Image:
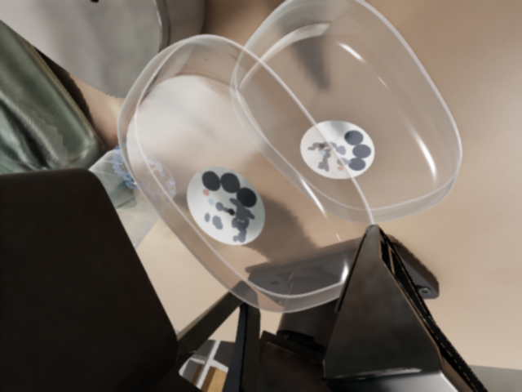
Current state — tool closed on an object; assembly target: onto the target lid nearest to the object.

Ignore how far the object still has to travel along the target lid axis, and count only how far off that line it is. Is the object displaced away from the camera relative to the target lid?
Yes
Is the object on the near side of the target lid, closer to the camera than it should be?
No
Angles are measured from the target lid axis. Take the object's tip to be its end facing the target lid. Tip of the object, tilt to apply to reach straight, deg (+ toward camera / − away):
20°
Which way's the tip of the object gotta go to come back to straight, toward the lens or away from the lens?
Toward
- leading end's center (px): x=245, y=187
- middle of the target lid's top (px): x=335, y=152
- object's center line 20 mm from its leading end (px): x=226, y=205
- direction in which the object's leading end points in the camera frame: [0.37, -0.42, 0.83]
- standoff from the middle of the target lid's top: 34 mm
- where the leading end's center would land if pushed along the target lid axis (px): x=267, y=146
